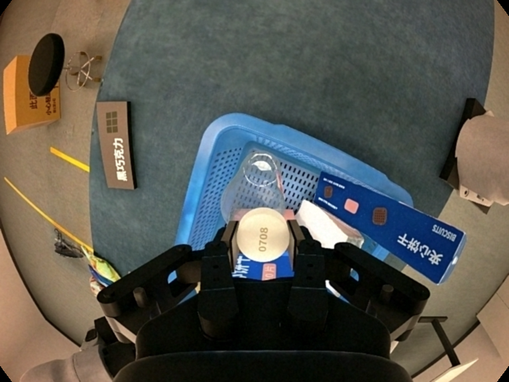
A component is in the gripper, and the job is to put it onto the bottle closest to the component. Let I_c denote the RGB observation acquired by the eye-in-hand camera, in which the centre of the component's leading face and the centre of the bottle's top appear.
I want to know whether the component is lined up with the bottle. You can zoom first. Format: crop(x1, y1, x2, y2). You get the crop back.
crop(200, 160, 320, 280)
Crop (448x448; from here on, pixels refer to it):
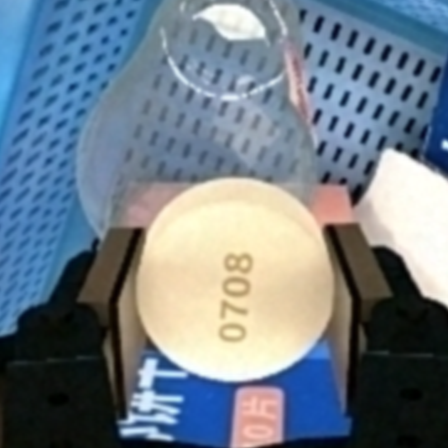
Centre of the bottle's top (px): [178, 246]
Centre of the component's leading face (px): [234, 262]
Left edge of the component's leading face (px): [144, 246]
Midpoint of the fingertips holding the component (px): [234, 283]
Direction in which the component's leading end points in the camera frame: [0.03, -0.23, 0.97]
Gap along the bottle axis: 5.2 mm
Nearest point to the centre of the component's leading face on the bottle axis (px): [175, 259]
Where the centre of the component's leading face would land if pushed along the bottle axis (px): [236, 248]
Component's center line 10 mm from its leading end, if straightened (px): [231, 289]
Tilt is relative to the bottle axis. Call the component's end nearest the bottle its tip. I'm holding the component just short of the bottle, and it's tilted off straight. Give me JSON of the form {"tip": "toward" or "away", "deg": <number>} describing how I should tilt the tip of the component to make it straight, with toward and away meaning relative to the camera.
{"tip": "toward", "deg": 7.9}
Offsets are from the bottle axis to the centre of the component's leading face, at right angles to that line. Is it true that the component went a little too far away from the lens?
No
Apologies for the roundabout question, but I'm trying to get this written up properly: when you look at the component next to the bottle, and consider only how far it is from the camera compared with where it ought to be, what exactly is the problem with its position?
It's too close to the camera
